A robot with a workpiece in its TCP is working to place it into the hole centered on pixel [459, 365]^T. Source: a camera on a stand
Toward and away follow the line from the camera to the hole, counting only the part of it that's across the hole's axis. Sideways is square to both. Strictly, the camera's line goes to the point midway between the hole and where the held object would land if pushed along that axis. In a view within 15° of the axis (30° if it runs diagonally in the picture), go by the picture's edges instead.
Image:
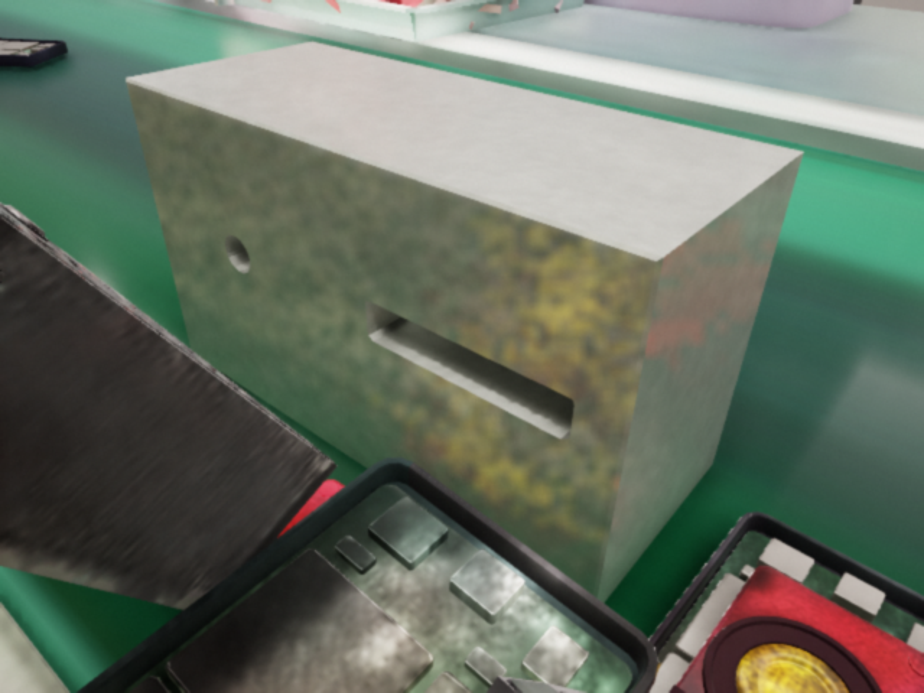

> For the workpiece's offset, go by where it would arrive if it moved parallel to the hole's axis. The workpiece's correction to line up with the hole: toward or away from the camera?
Away

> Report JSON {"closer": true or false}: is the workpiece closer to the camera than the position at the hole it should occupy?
{"closer": true}

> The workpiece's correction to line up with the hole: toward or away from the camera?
Away

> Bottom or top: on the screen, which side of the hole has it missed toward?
bottom

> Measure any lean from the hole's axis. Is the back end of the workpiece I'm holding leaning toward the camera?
No.

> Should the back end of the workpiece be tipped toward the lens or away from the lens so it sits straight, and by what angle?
Toward the lens, 3.3°

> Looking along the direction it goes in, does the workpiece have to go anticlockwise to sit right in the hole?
Yes
